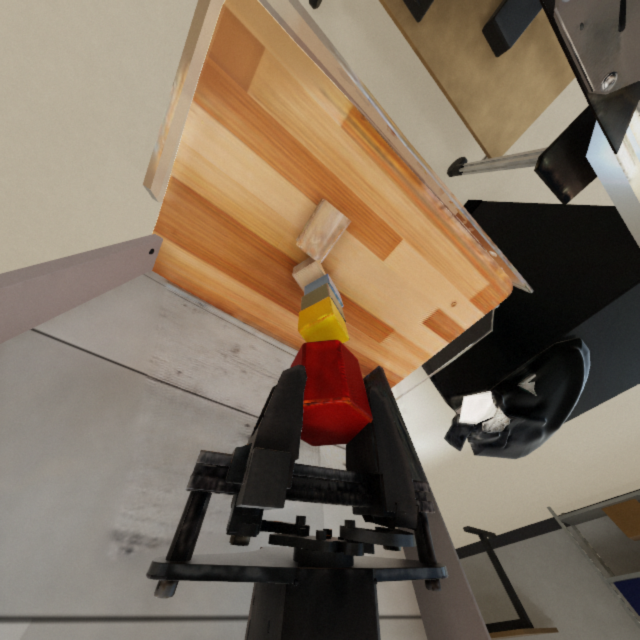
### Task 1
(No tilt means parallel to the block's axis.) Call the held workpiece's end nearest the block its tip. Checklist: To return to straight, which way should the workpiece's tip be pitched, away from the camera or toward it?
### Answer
The tip should be pitched 3° away from the camera.

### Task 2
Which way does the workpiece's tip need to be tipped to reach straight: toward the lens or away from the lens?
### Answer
Away from the lens, by 3°.

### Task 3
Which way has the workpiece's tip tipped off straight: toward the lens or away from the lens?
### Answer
Toward the lens, by 3°.

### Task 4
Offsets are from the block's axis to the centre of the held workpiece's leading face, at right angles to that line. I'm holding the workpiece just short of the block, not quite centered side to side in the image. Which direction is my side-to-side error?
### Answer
Leftward.

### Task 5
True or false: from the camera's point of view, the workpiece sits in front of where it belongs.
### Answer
False

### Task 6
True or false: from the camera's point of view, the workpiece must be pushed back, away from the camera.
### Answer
False
